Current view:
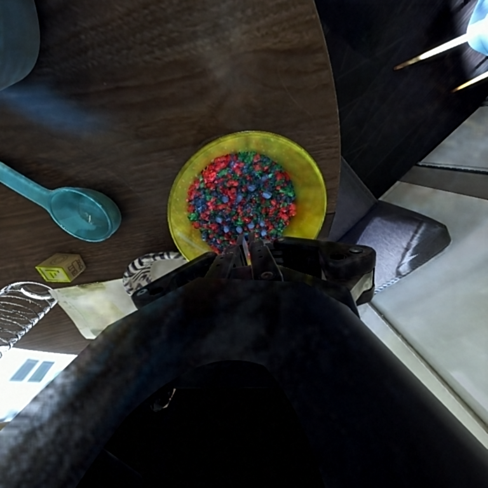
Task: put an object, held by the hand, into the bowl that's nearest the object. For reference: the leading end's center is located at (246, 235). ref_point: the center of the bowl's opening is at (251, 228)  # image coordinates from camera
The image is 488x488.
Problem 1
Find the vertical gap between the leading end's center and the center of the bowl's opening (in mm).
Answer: 8.7
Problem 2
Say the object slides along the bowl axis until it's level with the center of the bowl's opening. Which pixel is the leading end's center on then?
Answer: (245, 231)
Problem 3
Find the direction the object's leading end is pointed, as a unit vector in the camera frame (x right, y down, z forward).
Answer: [-0.07, -0.68, 0.73]
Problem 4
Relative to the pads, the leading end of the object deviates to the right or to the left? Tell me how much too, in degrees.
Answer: Unclear from this view: probably between 38 degrees left and 15 degrees right. I'd look again from closer, or from another side.
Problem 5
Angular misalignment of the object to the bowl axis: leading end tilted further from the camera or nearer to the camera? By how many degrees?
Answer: Can't tell exactly from this view: probably between 48 degrees nearer and 8 degrees further. A closer look or another angle would help.
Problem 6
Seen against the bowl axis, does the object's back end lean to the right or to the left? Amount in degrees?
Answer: Hard to tell from this view: somewhere between 37 degrees left and 17 degrees right. A closer look or another angle would help.
